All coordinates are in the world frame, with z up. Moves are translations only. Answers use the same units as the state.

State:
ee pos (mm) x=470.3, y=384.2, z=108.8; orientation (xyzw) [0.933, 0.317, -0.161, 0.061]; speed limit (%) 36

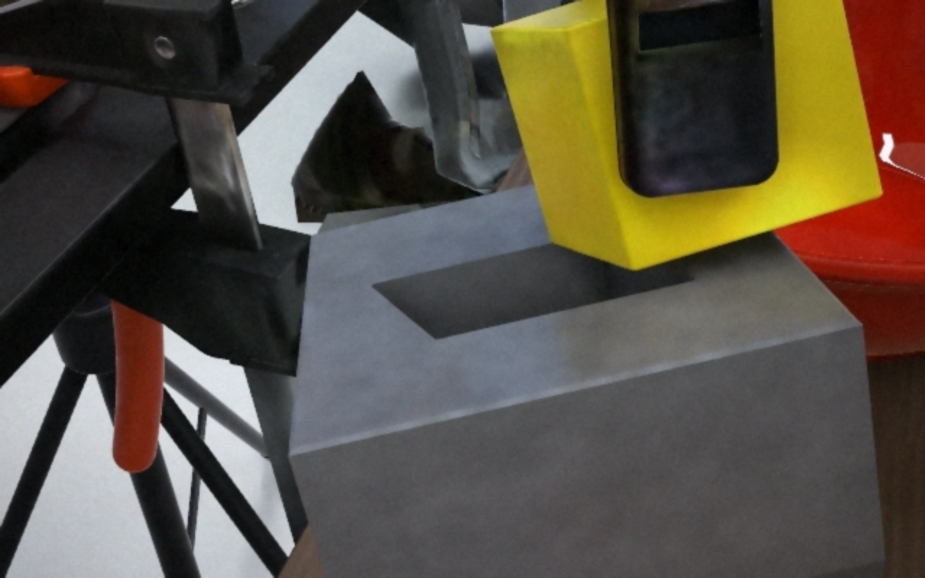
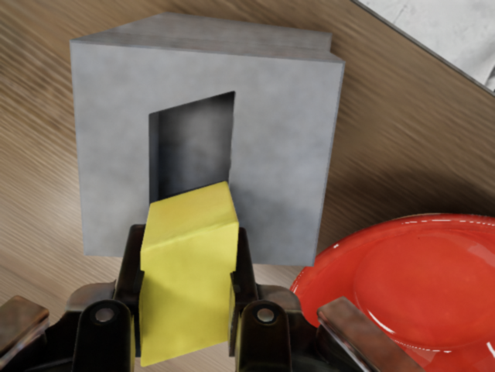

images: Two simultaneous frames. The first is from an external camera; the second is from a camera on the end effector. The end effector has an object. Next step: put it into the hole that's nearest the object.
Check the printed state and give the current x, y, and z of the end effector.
x=470.3, y=384.2, z=108.8
